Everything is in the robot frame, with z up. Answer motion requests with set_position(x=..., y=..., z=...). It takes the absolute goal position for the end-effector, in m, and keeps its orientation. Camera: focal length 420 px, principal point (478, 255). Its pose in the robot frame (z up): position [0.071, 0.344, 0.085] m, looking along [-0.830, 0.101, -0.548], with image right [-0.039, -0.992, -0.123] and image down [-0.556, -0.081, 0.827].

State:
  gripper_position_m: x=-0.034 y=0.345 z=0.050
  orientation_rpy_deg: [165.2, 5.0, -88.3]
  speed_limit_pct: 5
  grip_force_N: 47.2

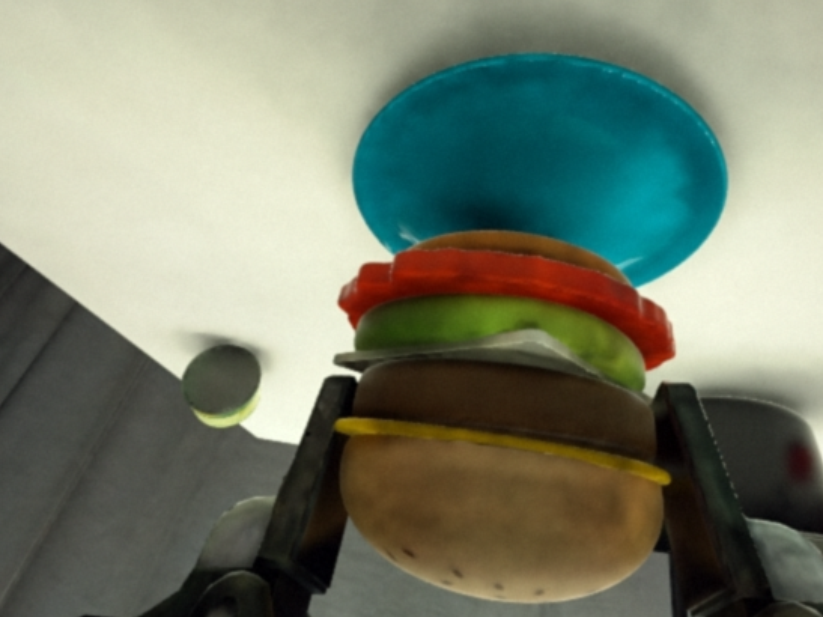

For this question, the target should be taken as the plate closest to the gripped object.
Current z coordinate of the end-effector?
0.050 m
